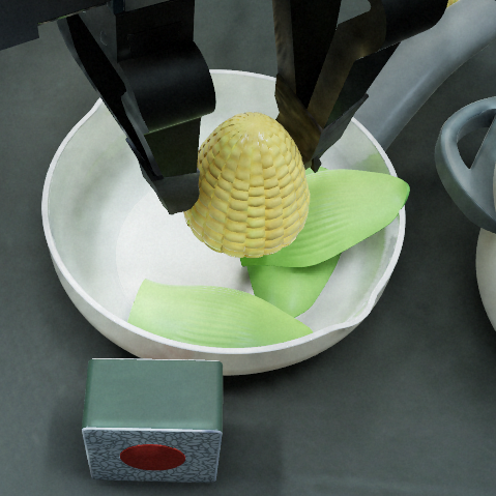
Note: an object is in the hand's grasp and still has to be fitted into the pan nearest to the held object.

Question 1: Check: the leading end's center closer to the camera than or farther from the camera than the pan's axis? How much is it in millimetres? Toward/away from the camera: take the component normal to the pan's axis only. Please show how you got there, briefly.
Leading end at (244, 209), pan at (223, 198)
Gap along the axis ≈ 6.5 mm
Pushed straight in, it lands at (243, 222)
Its miss has a component of 22.4 px closer to the camera
Scale that way ≈ 2.47 px/mm
Offset = 22.4 / 2.47 = 9.1 mm
Answer: Closer, 9.1 mm
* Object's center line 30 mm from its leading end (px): (251, 143)
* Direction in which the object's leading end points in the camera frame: [-0.03, 0.57, 0.82]
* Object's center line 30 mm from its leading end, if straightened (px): (251, 143)
